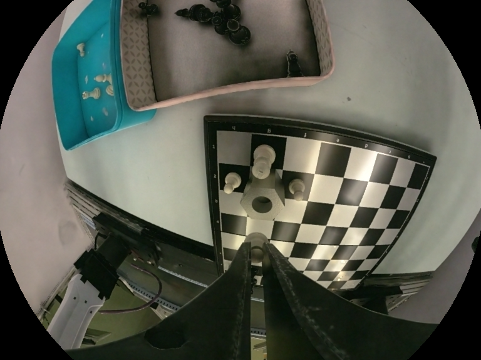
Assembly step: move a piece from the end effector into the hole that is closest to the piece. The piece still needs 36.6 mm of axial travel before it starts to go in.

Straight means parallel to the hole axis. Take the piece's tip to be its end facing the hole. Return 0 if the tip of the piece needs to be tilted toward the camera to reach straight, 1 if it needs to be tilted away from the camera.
0

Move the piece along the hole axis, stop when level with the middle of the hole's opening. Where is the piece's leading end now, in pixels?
(262, 209)

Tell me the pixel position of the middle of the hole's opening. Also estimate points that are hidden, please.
(262, 205)

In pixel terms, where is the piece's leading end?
(256, 243)

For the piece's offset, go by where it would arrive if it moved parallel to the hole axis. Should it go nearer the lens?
Yes

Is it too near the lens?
No

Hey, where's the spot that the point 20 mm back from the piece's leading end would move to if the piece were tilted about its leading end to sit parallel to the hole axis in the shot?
(251, 268)

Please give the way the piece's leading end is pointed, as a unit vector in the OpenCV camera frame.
[0.09, 0.00, 1.00]

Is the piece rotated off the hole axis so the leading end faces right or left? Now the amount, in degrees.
left, 4°

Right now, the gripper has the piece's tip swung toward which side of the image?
Left
